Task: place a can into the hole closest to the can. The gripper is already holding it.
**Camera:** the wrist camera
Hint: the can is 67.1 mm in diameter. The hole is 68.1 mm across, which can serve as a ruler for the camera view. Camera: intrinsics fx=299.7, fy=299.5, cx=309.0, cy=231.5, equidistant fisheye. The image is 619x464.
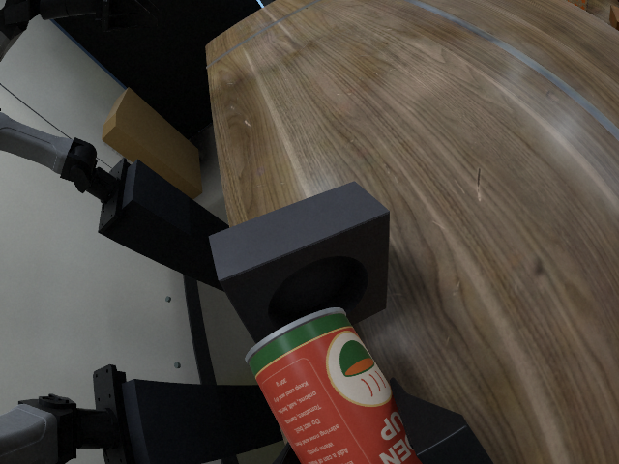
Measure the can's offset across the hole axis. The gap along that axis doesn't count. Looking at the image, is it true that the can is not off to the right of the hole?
Yes

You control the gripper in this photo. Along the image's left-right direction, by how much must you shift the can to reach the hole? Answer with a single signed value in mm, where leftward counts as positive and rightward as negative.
-24.4 mm

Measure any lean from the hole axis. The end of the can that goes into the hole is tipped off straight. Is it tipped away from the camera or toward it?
toward

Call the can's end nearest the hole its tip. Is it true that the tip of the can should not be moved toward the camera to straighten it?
Yes

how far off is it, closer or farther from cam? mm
farther, 5.6 mm

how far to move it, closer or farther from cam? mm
closer, 5.6 mm
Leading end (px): (295, 337)
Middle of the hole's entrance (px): (320, 299)
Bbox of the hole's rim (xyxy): [268, 256, 368, 334]
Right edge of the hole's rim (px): (367, 274)
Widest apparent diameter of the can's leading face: 111 px
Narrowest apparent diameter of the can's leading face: 27 px
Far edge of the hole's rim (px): (331, 325)
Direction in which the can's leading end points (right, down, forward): [-0.47, -0.73, 0.50]
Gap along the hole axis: 13.0 mm
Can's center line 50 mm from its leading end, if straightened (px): (330, 408)
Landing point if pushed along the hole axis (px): (288, 321)
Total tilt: 18°
